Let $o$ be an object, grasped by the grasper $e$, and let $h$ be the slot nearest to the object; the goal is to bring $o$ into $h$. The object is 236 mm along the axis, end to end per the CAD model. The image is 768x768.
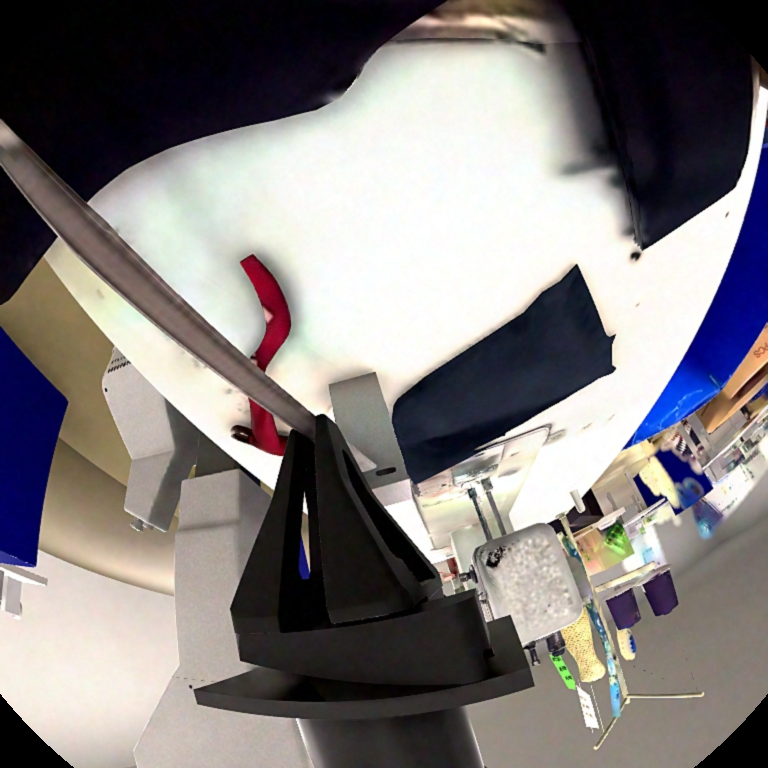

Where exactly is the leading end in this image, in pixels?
(368, 468)
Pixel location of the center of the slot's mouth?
(385, 471)
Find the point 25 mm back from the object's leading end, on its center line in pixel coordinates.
(353, 458)
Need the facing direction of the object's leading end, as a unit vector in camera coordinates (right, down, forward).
[0.28, 0.45, 0.85]
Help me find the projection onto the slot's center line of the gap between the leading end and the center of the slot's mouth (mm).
12.0
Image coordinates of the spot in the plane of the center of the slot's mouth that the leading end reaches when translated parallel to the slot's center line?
(371, 476)
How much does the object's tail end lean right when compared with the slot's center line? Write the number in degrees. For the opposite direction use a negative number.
-12
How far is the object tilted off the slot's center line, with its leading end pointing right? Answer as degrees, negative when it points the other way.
12
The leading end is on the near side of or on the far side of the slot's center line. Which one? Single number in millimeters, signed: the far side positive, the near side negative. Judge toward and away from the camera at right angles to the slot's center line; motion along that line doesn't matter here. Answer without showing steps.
-0.5
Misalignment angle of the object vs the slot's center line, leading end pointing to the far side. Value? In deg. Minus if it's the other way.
8
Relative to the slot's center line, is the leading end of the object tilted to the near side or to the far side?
far side
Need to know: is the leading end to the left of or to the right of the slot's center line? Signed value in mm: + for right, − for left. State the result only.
-9.3
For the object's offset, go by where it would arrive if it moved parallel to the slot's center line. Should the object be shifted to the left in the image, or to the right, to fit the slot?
It should be shifted to the right.
